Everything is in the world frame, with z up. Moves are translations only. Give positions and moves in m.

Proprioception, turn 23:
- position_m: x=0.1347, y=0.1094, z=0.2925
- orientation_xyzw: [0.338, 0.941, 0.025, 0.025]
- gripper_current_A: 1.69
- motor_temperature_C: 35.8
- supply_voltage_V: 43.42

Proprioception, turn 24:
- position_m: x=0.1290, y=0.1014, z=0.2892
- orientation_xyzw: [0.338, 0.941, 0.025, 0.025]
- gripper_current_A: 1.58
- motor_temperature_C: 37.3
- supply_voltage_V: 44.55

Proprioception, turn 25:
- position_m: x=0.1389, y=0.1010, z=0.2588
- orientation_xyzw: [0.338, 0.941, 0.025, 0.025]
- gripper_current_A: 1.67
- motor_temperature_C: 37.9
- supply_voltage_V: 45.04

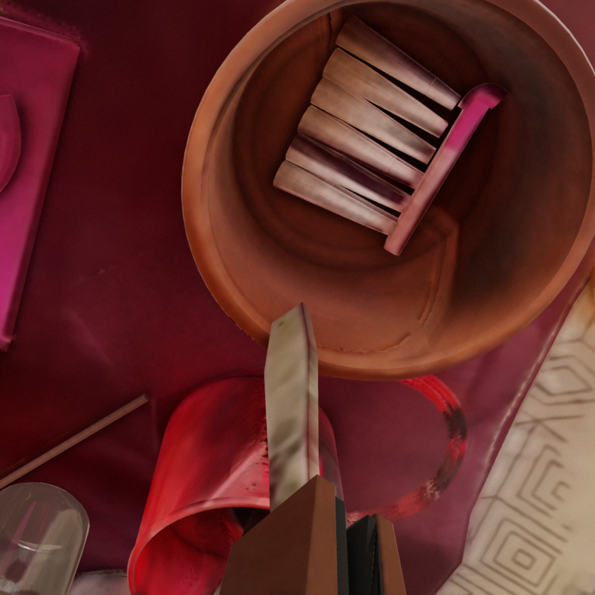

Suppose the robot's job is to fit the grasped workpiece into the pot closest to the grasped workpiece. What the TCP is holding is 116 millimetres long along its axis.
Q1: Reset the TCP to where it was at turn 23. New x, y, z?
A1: x=0.1347, y=0.1094, z=0.2925

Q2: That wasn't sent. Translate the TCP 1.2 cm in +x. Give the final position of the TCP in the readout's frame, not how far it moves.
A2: x=0.1509, y=0.1010, z=0.2588
